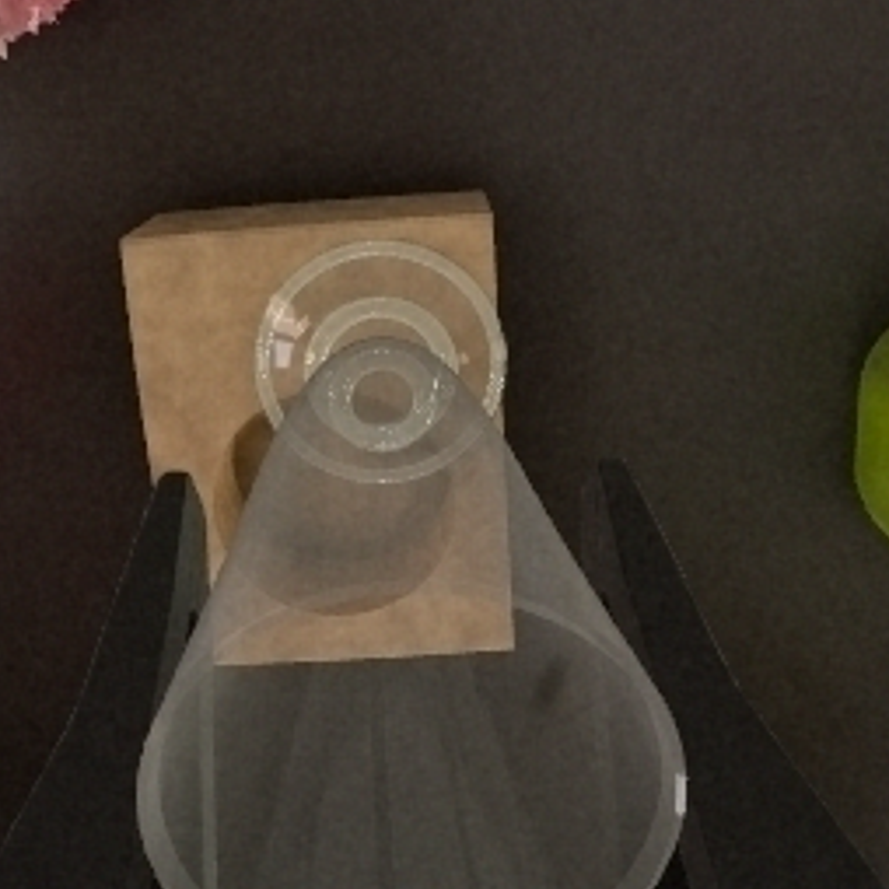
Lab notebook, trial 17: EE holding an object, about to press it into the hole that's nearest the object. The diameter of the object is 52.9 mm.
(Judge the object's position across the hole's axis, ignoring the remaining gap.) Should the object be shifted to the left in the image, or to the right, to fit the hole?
It should be shifted to the left.
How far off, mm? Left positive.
-4.8 mm
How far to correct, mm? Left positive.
4.8 mm
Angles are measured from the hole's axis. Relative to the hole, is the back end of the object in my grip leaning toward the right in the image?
Yes
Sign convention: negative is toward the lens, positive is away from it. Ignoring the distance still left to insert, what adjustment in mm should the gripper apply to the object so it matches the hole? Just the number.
34.6
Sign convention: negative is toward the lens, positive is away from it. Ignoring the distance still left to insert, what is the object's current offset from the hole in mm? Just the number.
-34.6
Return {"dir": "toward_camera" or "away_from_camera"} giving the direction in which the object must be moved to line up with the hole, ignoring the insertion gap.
{"dir": "away_from_camera"}
